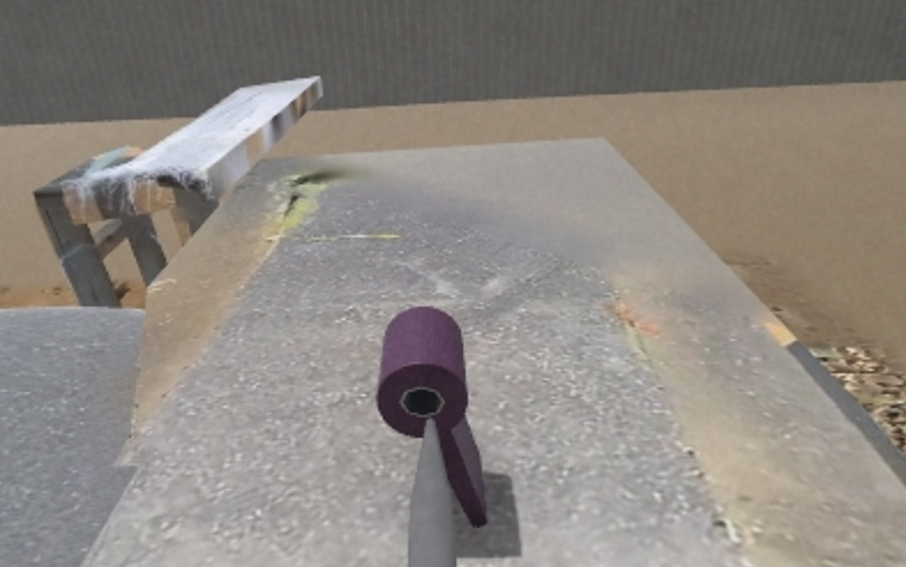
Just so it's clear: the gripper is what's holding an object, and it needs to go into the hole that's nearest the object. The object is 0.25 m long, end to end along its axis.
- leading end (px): (430, 422)
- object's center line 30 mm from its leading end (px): (430, 521)
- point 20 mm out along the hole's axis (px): (421, 458)
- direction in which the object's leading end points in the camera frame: [0.00, -0.52, 0.86]
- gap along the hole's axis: 5.2 mm
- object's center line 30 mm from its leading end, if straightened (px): (431, 520)
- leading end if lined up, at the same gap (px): (422, 415)
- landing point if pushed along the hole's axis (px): (430, 408)

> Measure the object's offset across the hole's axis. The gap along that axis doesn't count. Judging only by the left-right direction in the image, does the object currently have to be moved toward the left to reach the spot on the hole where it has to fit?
Yes

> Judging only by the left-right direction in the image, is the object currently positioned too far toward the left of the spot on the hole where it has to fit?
No
